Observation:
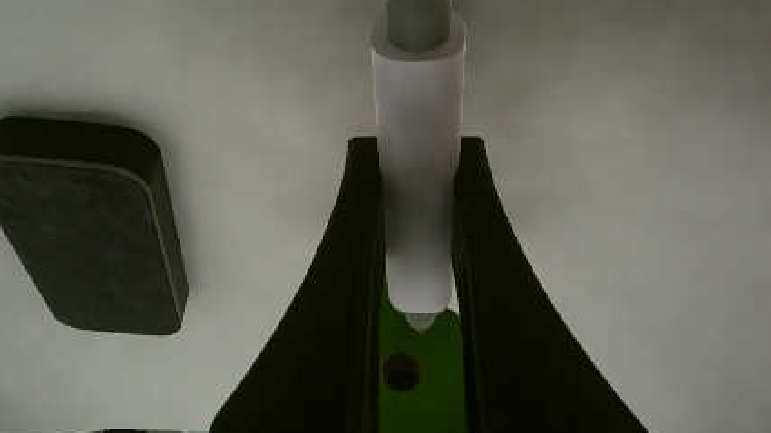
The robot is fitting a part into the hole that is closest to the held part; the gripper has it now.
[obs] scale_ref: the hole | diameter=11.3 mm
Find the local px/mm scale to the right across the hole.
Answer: 3.4

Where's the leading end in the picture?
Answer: (420, 333)

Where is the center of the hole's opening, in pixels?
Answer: (401, 371)

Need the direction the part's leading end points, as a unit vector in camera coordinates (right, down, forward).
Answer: [0.08, 0.69, 0.72]

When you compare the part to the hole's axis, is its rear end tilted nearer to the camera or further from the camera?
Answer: further

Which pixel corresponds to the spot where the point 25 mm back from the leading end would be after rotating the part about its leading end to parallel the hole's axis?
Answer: (420, 291)

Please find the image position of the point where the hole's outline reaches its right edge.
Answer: (420, 371)

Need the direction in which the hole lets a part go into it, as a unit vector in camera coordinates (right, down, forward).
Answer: [0.09, 0.61, 0.79]

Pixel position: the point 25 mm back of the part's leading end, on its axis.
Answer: (420, 283)

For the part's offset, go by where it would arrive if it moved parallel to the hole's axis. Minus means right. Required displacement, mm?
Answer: 5.7 mm

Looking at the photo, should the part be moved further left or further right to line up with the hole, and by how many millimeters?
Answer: Further left, 5.7 mm

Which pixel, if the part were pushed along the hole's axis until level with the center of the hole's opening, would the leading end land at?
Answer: (420, 351)

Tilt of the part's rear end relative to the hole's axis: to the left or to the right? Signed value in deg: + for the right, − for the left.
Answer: 0

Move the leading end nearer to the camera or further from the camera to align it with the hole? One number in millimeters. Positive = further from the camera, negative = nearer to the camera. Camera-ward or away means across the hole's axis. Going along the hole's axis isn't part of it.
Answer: -6.2

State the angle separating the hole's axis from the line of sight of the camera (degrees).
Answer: 21°
